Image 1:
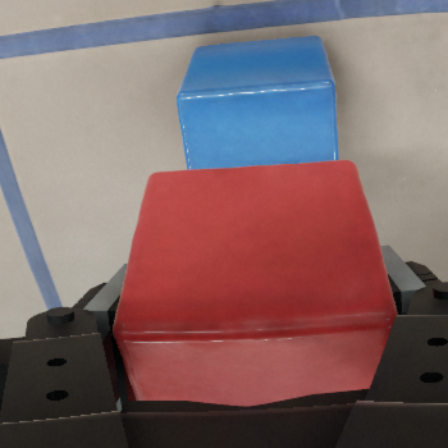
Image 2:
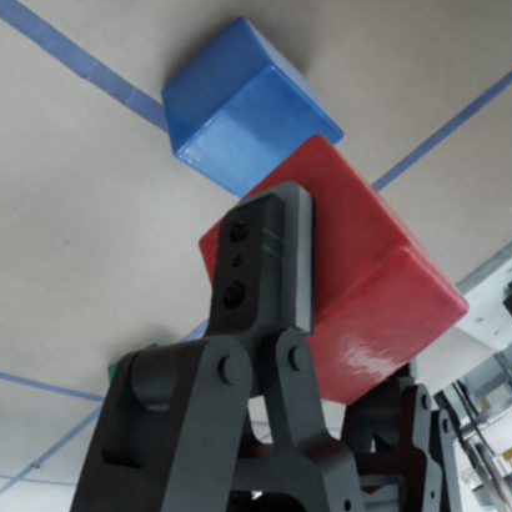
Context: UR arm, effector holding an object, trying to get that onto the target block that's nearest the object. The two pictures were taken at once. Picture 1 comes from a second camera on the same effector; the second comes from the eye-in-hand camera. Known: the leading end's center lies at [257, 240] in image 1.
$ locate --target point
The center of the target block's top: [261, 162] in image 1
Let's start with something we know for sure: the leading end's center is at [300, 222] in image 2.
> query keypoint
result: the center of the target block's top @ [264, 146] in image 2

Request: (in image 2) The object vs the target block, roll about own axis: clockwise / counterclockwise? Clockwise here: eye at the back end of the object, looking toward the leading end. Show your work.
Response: Across its leading end, its midline runs from [246, 270] to [357, 172]
Matched to the target block, that would run from [248, 271] to [356, 170]
So it's rolled about 2° clockwise
So: clockwise
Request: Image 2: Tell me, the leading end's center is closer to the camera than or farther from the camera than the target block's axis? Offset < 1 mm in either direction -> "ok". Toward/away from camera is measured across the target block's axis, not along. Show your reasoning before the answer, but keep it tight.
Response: Image 2: leading end at [300, 222], target block at [264, 146]
Image 1: leading end at [257, 240], target block at [261, 162]
Let g be the gap along the axis, d the offset away from image 2's camera, and s the offset to the right in image 2
s ≈ -0.1 mm
In image 2 it looks 26.7 mm out along the axis: 0.64 g + 0.77 d = 26.7
In image 1 it looks -0.2 mm across the axis (right is positive): -0.97 d - 0.24 s = -0.2
Solving: g = 41.4 mm, d = 0.2 mm
So: ok
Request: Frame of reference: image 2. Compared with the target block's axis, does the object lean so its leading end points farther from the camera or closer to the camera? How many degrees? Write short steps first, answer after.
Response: If it were straight, the object would be seen about 50° from end-on
It's seen about 46° from end-on
Its back end leans 50 - 46 = 4° closer to the camera, so its leading end points farther from the camera
So: farther, 4 degrees
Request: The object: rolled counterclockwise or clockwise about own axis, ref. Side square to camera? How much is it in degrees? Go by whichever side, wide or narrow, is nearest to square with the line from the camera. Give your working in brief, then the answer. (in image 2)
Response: Across its leading end, its midline runs from [246, 270] to [357, 172]
Square to the camera, that would run from [235, 261] to [365, 184]
So it's rolled about 15° counterclockwise
So: counterclockwise, 15 degrees
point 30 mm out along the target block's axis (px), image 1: [259, 215]
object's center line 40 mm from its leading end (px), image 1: [259, 367]
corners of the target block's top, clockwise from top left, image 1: [173, 97], [334, 83], [339, 219], [196, 228]
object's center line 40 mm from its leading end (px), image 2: [356, 316]
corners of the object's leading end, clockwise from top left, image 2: [193, 239], [315, 127], [391, 208], [289, 294]
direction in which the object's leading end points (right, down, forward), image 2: [-0.41, -0.61, 0.67]
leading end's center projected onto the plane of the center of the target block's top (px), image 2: [264, 146]
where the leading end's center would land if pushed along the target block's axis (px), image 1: [260, 161]
